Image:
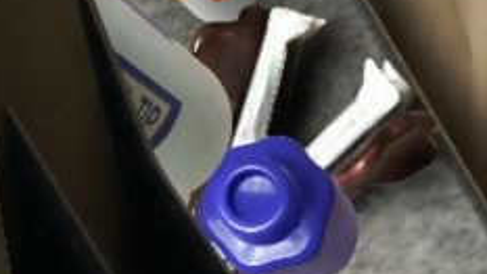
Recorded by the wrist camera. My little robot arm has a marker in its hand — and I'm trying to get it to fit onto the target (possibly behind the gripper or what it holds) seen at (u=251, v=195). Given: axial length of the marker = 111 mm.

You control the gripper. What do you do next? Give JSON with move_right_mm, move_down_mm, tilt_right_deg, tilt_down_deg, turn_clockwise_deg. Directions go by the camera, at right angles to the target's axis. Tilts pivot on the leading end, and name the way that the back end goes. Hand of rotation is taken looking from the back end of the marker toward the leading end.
{"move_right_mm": 1.2, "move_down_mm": 2.1, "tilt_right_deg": 1, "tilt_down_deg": 2, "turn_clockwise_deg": 0}
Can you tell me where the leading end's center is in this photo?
[160, 127]
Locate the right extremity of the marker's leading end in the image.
[233, 119]
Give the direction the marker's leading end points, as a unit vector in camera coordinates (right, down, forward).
[0.41, 0.36, 0.84]
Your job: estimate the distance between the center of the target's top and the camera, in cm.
20.8 cm
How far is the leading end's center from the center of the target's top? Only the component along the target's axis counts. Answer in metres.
0.0320 m
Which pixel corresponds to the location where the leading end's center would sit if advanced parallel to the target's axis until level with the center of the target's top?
[242, 180]
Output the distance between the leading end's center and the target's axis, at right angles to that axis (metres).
0.0024 m
